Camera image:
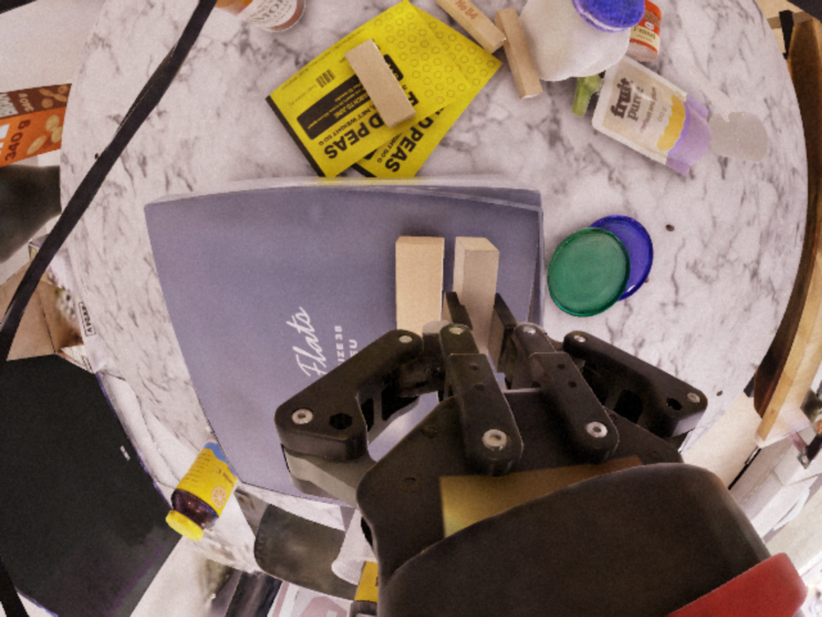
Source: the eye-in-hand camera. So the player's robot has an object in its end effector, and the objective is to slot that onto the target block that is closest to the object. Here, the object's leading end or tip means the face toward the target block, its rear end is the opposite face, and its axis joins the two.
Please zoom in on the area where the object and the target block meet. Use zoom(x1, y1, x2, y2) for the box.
zoom(350, 130, 600, 380)
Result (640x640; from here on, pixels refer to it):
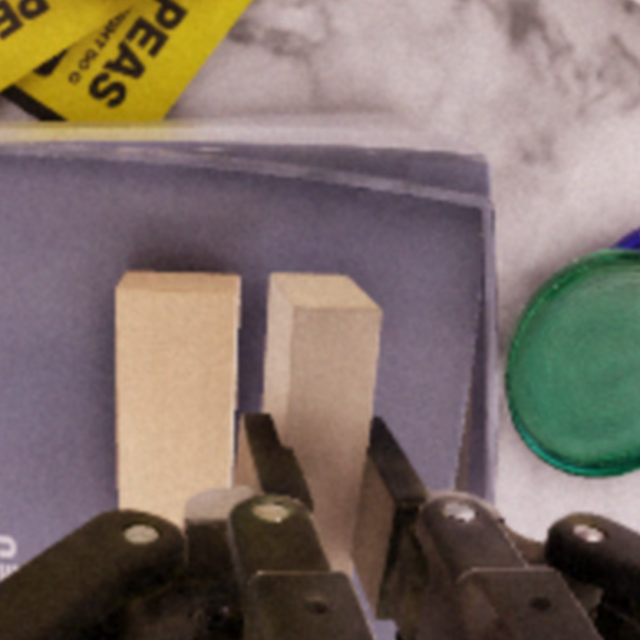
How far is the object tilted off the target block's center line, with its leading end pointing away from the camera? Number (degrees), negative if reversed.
4
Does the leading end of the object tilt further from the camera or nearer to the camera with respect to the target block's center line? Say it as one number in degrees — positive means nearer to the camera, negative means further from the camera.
-4
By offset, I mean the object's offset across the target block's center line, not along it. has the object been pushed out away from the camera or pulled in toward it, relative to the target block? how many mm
pulled in toward the camera, 9.9 mm
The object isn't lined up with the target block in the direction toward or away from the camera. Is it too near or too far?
Too near
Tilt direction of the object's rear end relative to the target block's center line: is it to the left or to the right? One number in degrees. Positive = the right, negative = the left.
8
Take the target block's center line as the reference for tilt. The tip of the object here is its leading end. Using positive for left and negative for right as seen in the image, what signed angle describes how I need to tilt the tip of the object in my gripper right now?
-8°
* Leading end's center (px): (295, 461)
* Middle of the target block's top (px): (174, 455)
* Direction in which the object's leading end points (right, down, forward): [-0.03, -0.39, 0.92]
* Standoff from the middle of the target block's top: 17.8 mm
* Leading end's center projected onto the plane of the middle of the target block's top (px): (293, 424)
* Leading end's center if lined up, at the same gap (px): (165, 494)
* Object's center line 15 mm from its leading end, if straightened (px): (297, 497)
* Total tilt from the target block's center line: 9°
